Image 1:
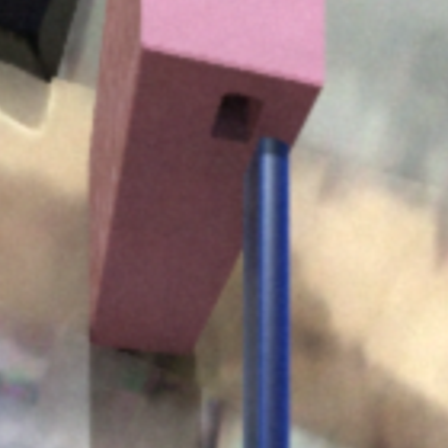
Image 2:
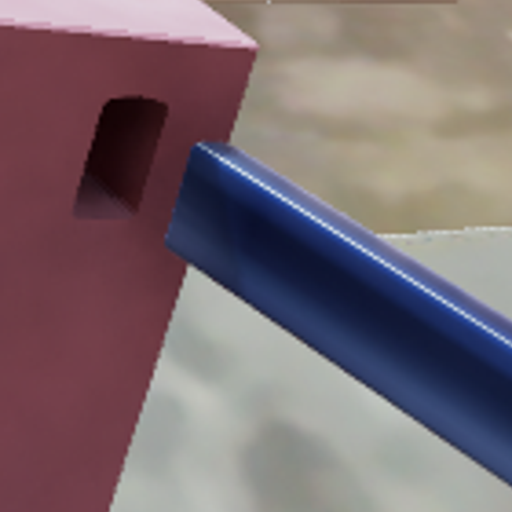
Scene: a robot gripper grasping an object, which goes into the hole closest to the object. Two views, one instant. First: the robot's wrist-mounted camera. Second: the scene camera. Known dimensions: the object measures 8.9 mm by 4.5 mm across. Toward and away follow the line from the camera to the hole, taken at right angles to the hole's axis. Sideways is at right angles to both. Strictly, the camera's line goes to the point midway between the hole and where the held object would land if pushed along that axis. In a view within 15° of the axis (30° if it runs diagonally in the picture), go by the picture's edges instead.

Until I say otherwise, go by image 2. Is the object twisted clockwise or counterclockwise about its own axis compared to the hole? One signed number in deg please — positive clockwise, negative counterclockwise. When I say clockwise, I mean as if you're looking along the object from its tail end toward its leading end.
3

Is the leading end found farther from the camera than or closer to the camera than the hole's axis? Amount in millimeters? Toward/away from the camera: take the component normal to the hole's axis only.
4.2 mm farther

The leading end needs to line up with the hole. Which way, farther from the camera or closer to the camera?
Closer

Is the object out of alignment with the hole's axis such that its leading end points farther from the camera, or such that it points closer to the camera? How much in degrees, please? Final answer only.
4° farther

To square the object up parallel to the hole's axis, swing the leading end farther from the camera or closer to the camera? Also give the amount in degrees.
4° closer
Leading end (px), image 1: (266, 159)
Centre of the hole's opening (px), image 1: (236, 118)
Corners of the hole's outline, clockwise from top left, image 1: (224, 90), (266, 99), (248, 144), (209, 137)
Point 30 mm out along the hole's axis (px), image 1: (236, 333)
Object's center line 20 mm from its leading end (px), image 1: (266, 292)
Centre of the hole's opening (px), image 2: (120, 158)
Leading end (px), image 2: (200, 195)
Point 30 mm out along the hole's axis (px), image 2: (363, 361)
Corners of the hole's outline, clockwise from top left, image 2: (106, 94), (172, 98), (134, 219), (69, 218)
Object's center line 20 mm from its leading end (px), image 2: (362, 302)
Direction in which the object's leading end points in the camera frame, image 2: [-0.71, -0.44, 0.55]
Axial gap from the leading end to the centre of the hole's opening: 4.5 mm
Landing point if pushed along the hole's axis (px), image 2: (167, 168)
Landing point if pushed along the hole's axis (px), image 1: (266, 127)

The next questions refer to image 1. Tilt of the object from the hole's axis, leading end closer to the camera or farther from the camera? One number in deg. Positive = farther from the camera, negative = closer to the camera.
6

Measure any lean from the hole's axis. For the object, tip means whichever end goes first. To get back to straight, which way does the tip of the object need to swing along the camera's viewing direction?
Toward the camera
